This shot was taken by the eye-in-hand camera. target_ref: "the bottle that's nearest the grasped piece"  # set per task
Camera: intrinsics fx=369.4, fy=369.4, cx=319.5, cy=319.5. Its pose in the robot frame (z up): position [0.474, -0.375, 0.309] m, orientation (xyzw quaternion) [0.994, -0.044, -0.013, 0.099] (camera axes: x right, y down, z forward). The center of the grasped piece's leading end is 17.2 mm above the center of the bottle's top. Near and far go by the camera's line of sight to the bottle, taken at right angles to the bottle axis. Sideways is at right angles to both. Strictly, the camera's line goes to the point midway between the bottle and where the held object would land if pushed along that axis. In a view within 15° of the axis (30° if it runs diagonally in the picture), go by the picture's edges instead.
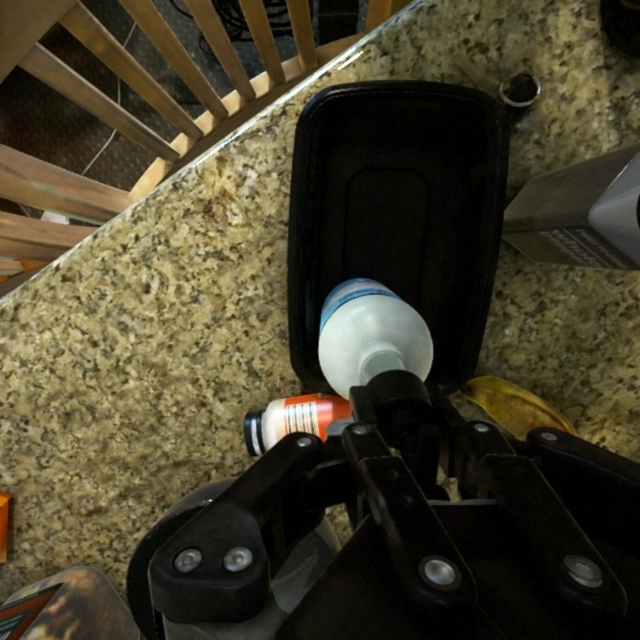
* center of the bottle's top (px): x=384, y=373
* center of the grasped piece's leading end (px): x=393, y=393
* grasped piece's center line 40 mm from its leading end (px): x=414, y=468
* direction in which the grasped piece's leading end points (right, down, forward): [-0.01, -0.48, 0.88]
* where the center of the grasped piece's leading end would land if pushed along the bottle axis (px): x=387, y=380

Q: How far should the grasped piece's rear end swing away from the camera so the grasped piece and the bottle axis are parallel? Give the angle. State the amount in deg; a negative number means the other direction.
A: -16

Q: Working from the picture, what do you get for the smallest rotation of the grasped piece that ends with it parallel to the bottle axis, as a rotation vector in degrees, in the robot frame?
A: [-17, 0, 0]

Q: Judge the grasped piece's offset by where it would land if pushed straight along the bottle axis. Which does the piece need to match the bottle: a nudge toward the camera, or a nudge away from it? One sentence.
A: It needs a nudge toward the camera.

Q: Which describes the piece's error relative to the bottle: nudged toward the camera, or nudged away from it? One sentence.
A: It's nudged away from the camera.

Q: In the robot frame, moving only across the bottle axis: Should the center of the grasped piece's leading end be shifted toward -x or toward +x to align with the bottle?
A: -x

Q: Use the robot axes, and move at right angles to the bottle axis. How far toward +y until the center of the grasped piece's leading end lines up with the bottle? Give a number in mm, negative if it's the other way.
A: +3.7

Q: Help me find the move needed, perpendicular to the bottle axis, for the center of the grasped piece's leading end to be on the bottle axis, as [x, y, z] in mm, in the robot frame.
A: [-1.2, 3.7, 0.0]
